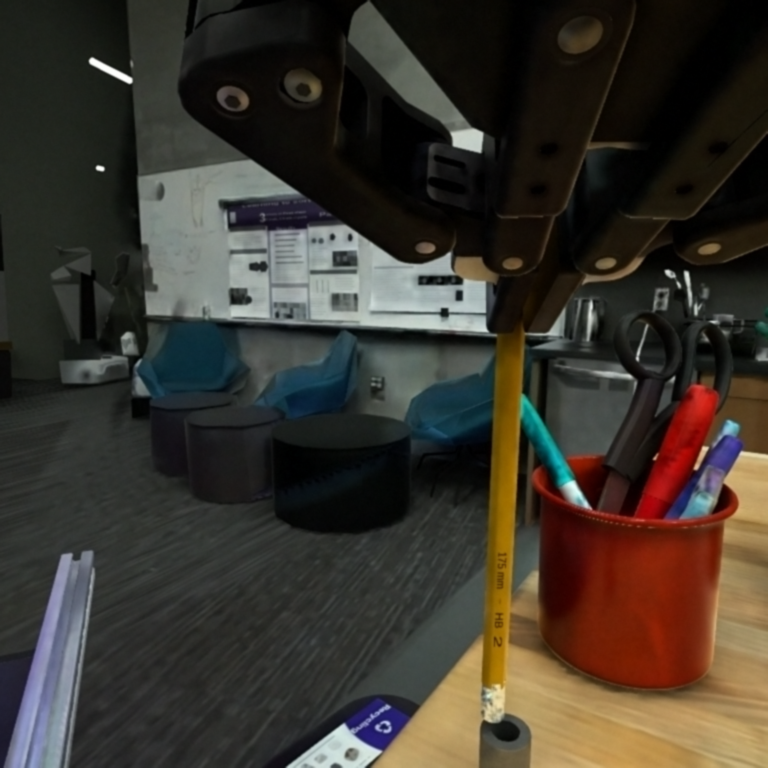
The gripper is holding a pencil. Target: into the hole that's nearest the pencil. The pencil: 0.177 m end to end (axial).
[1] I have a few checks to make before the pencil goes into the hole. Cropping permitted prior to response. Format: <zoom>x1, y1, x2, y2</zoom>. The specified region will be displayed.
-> <zoom>410, 608, 570, 768</zoom>
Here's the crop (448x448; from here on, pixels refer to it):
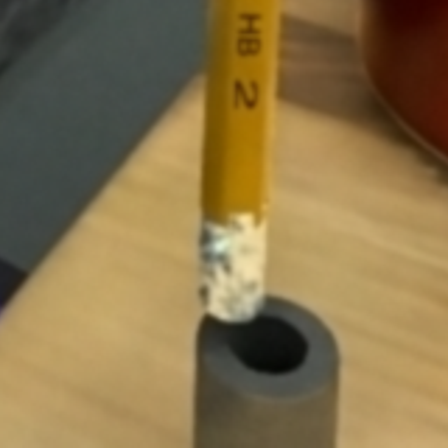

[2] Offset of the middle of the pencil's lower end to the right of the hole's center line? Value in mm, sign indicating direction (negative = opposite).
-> -4.3

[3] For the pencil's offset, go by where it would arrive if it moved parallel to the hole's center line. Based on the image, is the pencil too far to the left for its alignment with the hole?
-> Yes

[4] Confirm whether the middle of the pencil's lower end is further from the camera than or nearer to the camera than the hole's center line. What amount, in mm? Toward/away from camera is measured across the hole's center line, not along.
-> Further, 1.6 mm

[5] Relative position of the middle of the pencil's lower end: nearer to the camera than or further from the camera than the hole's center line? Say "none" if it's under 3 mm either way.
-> none

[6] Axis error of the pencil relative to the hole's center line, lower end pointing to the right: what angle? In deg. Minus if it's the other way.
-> -1

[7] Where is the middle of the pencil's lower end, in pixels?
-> (231, 298)

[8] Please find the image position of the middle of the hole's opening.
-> (267, 343)

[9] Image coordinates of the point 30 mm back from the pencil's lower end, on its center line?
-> (241, 69)

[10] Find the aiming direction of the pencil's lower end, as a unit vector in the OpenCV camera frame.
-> [0.00, 0.98, 0.20]

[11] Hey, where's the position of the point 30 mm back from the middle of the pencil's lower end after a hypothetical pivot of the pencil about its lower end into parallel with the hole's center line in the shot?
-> (237, 65)

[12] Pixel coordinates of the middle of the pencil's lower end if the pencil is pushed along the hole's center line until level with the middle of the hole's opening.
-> (230, 328)
